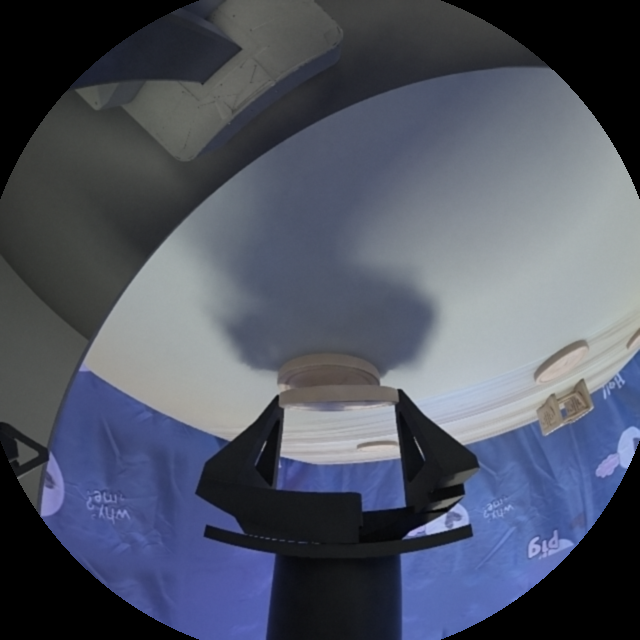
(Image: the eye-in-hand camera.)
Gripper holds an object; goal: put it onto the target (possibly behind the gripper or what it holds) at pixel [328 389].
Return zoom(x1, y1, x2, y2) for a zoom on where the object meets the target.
zoom(220, 180, 470, 430)
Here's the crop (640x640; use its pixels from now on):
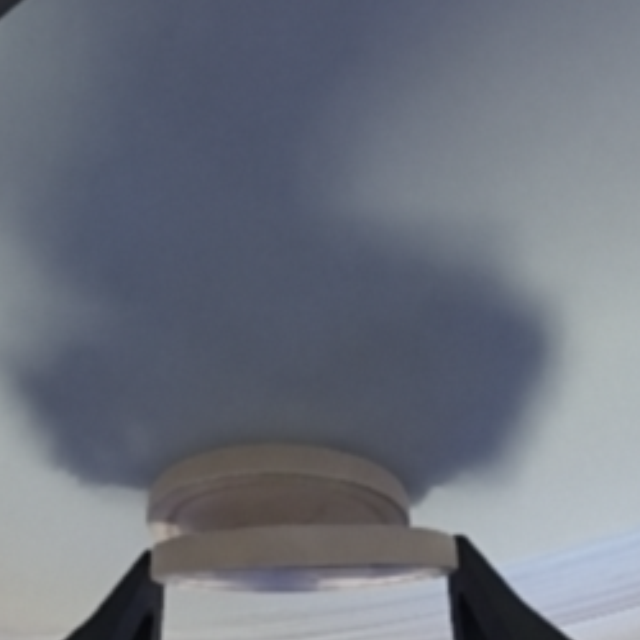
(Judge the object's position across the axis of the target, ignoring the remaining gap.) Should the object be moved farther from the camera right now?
Yes
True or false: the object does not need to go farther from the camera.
False
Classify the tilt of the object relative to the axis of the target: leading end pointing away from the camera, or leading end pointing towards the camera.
Towards
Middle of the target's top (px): (277, 537)
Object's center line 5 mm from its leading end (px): (304, 568)
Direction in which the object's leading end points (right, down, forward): [0.00, -0.90, 0.44]
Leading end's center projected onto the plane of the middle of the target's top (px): (303, 510)
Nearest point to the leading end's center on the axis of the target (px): (276, 573)
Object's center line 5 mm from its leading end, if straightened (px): (303, 567)
